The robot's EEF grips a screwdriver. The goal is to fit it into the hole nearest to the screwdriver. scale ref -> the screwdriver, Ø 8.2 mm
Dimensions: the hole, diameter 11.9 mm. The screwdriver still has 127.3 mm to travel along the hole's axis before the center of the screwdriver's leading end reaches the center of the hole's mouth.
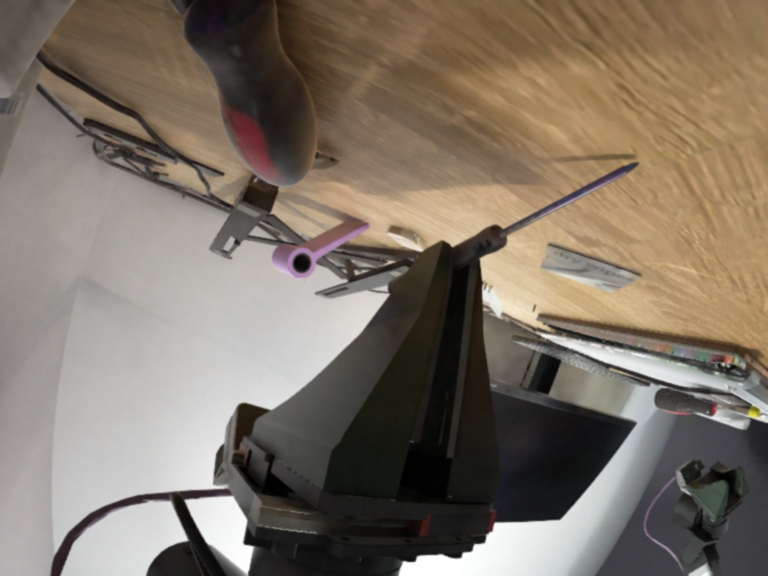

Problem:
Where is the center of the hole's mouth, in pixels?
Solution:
(302, 263)
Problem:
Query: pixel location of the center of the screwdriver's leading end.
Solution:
(394, 289)
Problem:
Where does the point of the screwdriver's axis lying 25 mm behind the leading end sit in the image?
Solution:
(433, 269)
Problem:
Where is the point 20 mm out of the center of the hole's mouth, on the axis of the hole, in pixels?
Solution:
(312, 266)
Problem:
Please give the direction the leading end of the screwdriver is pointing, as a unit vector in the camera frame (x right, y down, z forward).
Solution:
[-0.53, 0.28, 0.80]
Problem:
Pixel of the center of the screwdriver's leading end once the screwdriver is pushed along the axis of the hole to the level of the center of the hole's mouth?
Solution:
(293, 257)
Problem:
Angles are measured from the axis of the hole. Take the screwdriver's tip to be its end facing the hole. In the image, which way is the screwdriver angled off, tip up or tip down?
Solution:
Tip down
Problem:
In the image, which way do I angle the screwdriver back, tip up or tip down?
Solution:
Tip up
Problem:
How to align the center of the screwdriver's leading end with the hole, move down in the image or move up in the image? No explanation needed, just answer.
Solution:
Down
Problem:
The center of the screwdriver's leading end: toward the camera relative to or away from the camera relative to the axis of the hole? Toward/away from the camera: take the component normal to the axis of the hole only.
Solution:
Toward
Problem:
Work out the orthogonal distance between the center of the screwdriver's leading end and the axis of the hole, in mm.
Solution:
7.6
